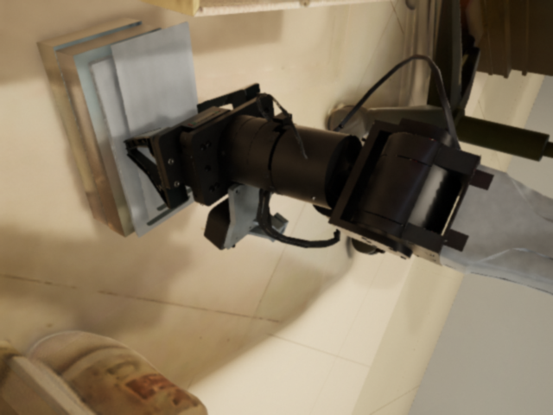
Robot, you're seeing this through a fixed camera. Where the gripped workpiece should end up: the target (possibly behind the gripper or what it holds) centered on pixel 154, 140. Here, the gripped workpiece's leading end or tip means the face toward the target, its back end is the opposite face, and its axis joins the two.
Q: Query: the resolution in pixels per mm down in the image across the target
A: 1.0
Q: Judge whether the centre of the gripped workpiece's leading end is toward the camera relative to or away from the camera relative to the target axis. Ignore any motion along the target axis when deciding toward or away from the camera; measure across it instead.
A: Away
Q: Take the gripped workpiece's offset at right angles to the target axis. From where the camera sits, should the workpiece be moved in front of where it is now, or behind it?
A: in front
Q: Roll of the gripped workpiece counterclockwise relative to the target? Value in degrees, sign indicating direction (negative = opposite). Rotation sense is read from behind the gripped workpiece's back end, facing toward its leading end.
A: -1
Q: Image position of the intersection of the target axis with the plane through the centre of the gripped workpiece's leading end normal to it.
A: (157, 142)
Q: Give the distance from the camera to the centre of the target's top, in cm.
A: 48.0 cm
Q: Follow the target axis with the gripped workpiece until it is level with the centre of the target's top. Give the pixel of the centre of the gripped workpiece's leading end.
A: (163, 125)
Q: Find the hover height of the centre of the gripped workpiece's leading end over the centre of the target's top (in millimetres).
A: 4.8
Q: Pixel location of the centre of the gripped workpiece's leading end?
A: (167, 126)
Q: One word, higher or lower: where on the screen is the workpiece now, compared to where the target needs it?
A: higher
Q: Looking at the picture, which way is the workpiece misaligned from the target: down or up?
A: Up
